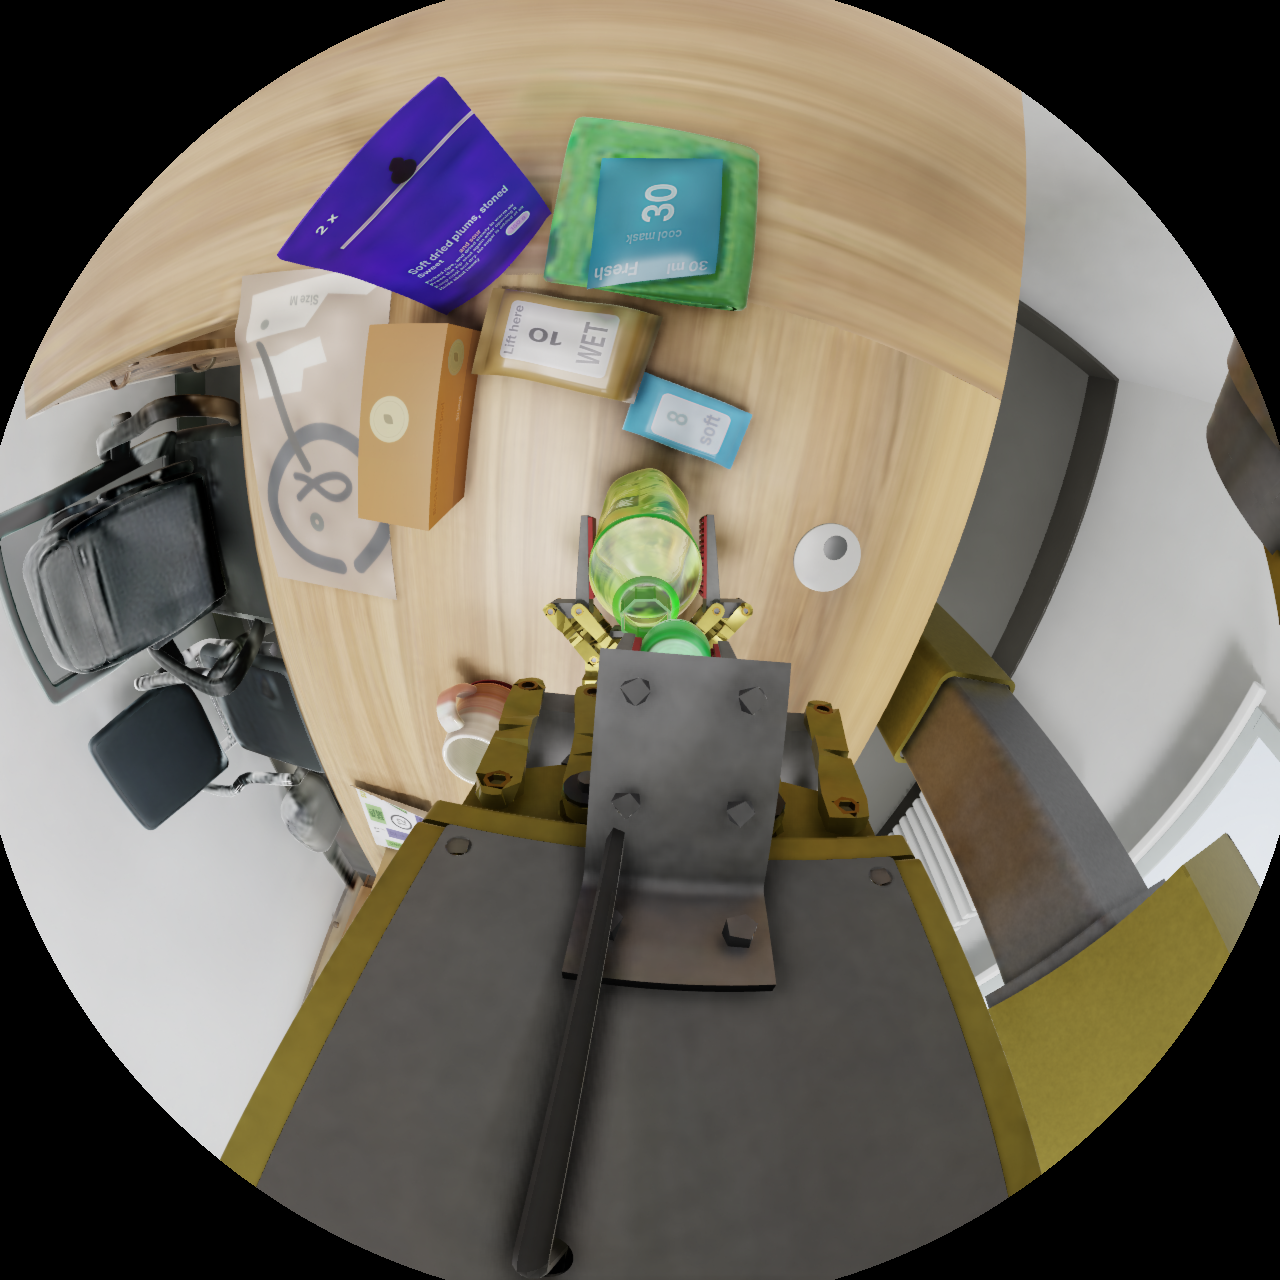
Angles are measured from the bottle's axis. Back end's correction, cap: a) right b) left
a
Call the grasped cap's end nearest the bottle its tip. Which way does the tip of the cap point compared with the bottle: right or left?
Right
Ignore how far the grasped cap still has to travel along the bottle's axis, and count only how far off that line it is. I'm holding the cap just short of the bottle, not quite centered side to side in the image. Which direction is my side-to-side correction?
Leftward.
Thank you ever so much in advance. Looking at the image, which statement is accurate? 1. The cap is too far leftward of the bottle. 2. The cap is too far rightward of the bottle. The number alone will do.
2
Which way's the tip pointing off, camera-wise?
Away from the camera.
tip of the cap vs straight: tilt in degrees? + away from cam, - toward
+9°
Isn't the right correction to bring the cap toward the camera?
Yes
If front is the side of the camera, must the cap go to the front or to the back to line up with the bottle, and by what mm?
To the front, 7.3 mm.
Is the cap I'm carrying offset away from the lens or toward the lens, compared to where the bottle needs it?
It's offset away from the lens.
